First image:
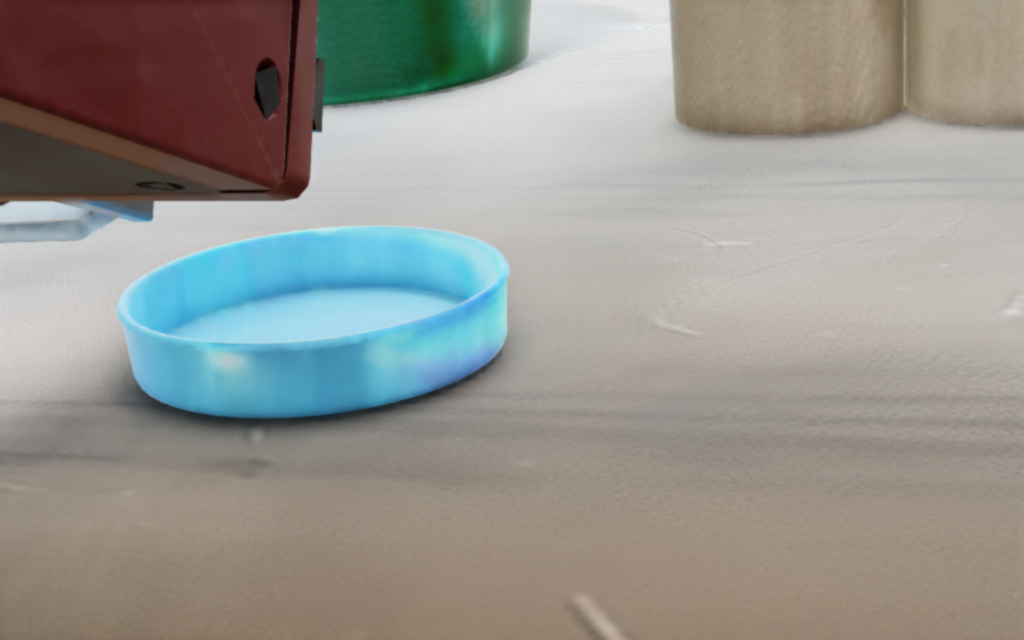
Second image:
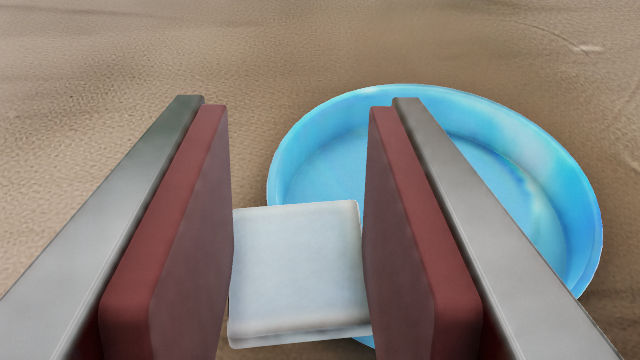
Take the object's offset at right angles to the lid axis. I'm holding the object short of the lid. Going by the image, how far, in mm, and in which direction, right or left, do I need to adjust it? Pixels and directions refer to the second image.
20 mm, right

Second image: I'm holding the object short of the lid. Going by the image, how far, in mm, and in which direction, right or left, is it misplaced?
20 mm, left

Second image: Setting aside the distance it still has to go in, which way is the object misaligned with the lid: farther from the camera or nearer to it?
Nearer

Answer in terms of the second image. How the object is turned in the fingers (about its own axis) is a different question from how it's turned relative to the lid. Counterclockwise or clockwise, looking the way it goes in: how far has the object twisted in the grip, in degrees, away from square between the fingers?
counterclockwise, 4 degrees
